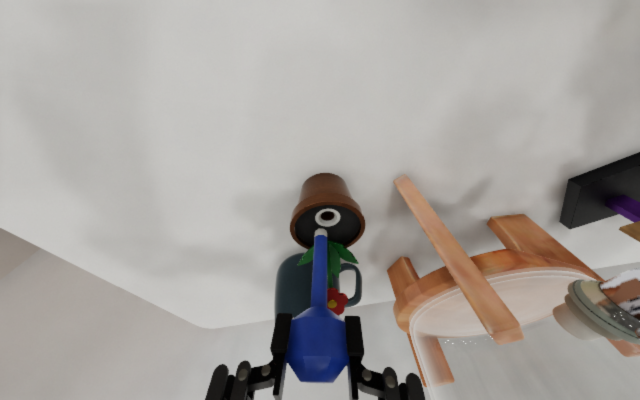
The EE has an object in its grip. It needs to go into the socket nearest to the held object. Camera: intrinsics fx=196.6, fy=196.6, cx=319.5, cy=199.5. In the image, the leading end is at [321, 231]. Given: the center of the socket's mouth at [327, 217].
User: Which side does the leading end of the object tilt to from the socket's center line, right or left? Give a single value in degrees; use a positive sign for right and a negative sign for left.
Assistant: 4
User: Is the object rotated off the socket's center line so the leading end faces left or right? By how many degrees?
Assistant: 4° right
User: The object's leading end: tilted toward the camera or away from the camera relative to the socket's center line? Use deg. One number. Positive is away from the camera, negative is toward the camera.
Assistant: -4
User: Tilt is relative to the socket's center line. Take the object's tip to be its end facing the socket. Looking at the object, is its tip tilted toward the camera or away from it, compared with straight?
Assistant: toward
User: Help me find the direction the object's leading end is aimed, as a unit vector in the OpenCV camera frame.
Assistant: [0.03, -0.70, 0.71]
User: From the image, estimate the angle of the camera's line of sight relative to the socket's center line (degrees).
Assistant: 45
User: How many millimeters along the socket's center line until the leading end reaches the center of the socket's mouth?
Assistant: 14.7 mm
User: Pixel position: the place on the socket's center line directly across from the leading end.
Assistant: [328, 230]
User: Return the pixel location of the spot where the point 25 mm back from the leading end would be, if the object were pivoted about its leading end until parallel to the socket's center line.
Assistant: [322, 258]
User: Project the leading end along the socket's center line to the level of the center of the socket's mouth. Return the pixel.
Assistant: [320, 218]
